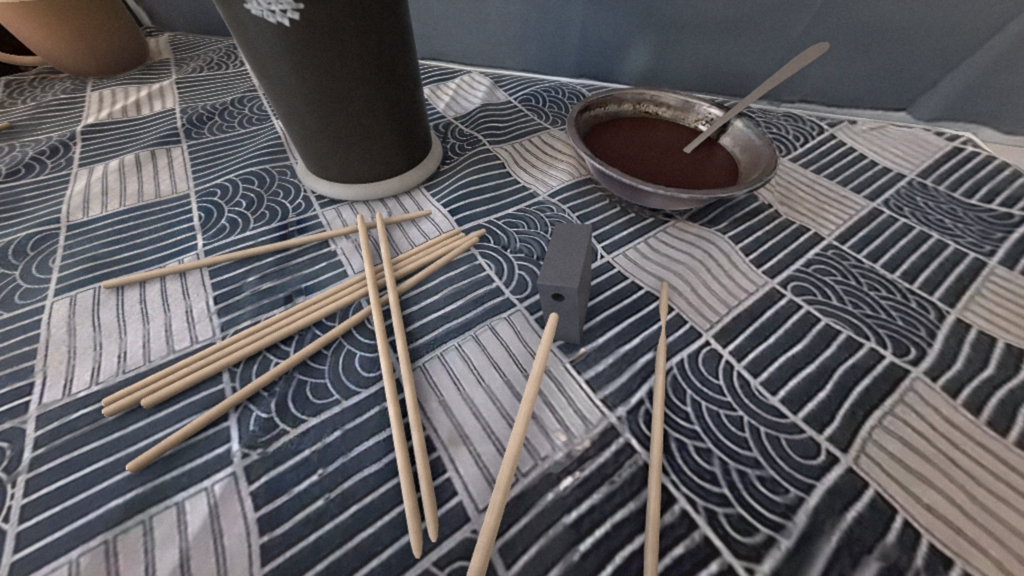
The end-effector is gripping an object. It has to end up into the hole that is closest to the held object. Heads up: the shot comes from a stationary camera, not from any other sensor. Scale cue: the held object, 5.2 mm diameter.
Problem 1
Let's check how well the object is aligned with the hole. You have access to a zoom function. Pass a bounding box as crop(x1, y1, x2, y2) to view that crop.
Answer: crop(490, 280, 590, 380)
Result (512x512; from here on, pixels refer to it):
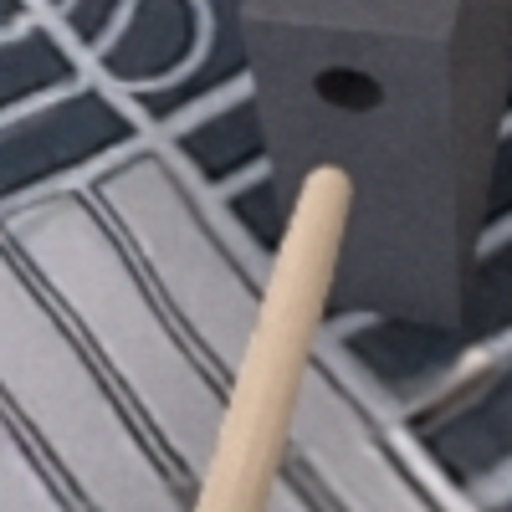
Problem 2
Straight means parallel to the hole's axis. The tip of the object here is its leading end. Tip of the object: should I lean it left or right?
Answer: Left.
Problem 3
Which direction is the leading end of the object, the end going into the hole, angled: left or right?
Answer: right
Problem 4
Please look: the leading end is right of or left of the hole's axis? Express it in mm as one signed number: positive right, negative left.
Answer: 0.5
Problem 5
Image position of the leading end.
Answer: (332, 175)
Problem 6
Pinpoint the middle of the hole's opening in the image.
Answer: (348, 89)
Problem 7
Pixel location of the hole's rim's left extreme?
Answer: (313, 80)
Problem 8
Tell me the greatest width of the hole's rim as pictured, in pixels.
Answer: 72
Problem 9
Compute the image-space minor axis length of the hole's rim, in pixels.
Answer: 41
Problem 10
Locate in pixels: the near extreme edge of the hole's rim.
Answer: (354, 68)
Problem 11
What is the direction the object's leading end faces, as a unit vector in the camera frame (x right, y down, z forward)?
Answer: [0.32, -0.78, 0.53]
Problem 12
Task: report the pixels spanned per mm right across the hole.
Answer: 11.1
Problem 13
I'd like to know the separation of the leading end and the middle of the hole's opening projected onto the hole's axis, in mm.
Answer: 9.2
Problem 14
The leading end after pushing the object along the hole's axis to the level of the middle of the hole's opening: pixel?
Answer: (354, 92)
